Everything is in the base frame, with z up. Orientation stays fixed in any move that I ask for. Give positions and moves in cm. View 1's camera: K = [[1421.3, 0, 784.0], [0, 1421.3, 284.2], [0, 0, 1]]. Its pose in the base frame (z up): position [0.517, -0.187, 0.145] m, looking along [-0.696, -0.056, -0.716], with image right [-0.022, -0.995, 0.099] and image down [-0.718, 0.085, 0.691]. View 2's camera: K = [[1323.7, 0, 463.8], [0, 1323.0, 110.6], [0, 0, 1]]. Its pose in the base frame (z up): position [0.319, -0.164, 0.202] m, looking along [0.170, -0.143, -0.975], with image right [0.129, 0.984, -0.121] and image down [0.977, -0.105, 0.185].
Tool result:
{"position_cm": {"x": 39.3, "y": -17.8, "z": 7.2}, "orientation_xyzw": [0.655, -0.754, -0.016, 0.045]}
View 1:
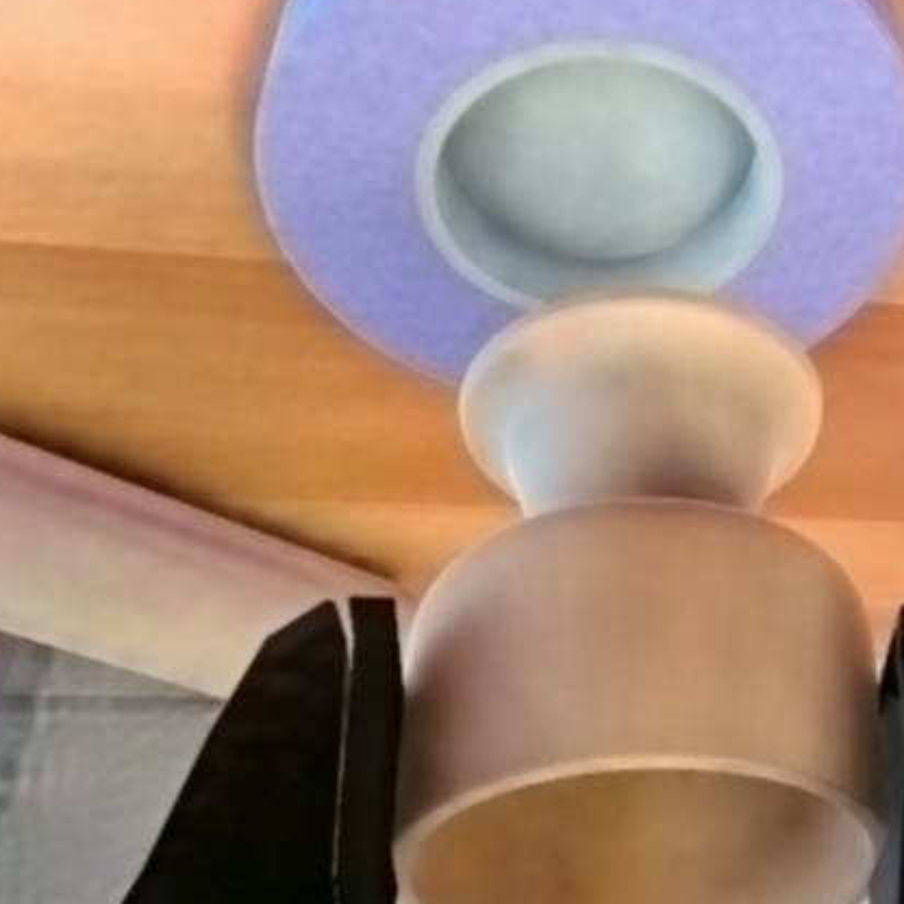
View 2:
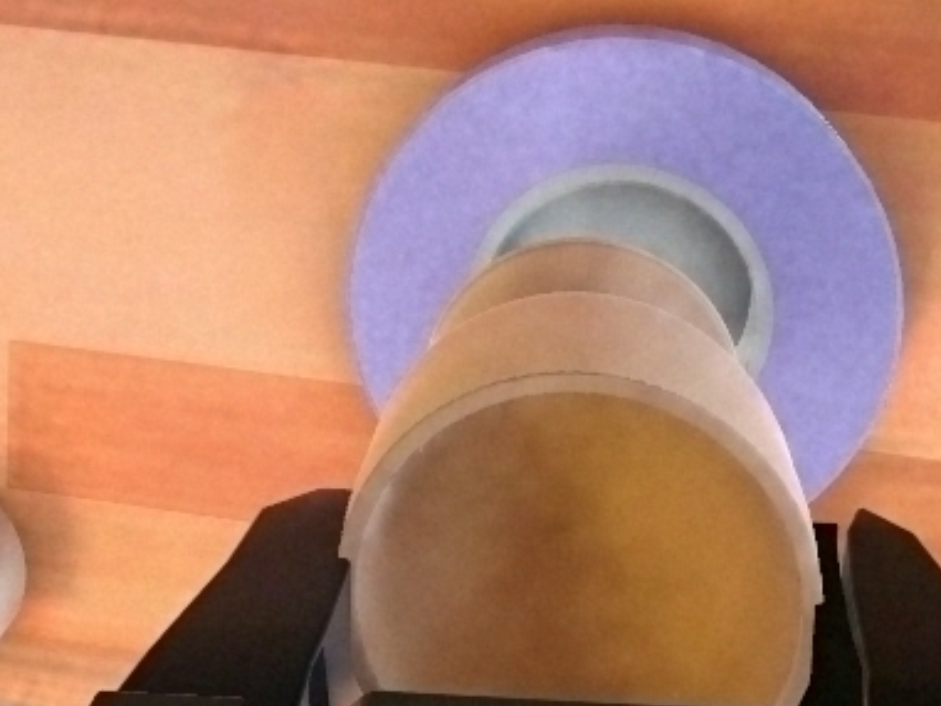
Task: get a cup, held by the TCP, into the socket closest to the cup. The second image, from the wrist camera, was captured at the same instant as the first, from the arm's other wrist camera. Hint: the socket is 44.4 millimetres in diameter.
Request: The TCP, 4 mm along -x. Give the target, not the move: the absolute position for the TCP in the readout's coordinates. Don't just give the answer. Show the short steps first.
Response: Now at {"x": 39.3, "y": -17.8, "z": 7.2}
Move by {"x": -0.4, "y": 0.0, "z": 0.0}
x: 39.3 - 0.4 = 38.9
y: -17.8 + 0.0 = -17.8
z: 7.2 + 0.0 = 7.2
Answer: {"x": 38.9, "y": -17.8, "z": 7.2}
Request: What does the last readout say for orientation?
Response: [0.655, -0.754, -0.016, 0.045]
